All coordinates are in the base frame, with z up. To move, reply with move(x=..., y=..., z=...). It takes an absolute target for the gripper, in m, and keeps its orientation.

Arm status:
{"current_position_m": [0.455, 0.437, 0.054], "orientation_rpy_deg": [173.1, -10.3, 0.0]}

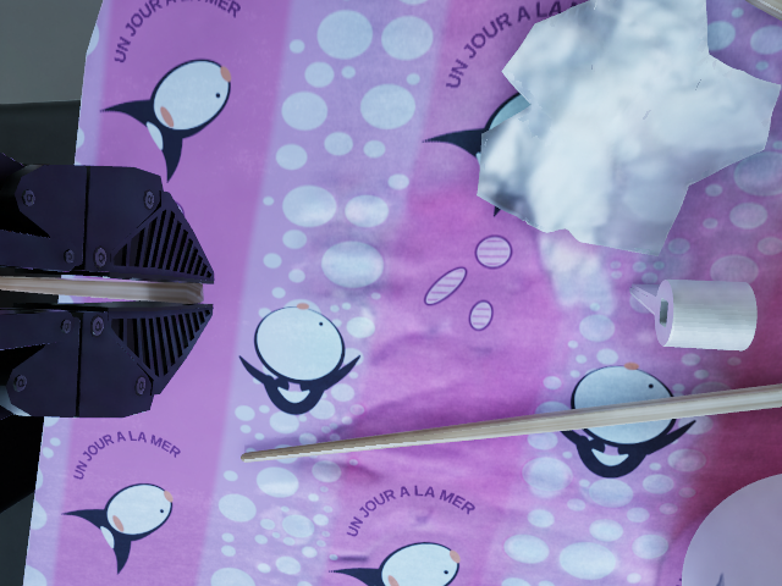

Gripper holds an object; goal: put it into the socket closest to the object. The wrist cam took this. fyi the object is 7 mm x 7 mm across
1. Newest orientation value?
[173.1, -10.3, 0.0]
